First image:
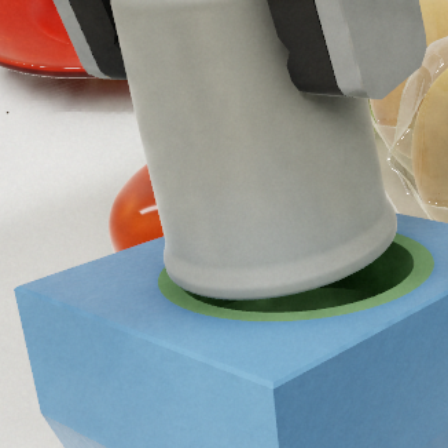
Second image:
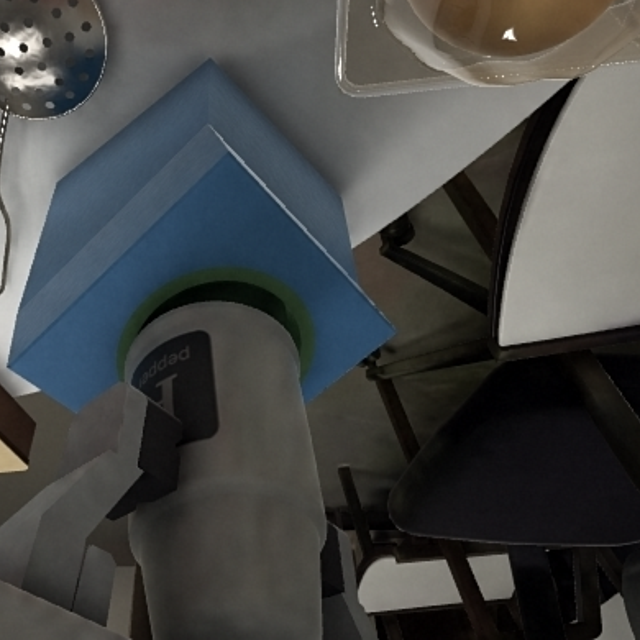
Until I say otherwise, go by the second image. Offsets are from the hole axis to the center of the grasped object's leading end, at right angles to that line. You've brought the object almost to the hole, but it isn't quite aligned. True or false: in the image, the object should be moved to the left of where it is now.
False
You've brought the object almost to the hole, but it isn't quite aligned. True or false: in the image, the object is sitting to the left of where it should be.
True
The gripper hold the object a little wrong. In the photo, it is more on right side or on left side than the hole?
Left side
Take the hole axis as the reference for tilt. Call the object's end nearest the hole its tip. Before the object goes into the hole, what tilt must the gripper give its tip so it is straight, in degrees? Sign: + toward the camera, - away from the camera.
-3.8°
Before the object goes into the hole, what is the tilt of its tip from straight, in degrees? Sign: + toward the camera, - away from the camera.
+3.8°
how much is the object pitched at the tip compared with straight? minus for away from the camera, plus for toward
+3.8°
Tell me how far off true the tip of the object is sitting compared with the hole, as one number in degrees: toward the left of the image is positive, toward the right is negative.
-7.8°
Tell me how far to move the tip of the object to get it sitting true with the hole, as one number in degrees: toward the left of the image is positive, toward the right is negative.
7.8°
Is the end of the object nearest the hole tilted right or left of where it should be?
right
